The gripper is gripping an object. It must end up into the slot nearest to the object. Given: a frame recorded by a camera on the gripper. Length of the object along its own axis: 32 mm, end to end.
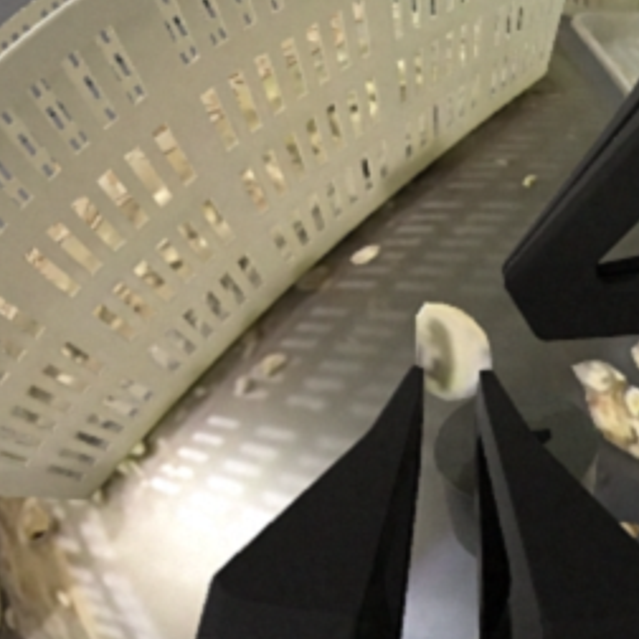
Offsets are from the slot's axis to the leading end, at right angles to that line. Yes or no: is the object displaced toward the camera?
Yes

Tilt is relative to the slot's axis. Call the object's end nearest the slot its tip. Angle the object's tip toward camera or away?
toward

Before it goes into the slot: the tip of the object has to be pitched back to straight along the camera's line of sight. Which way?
Toward the lens

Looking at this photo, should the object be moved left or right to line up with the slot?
It should be moved right.

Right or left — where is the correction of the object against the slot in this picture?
Right
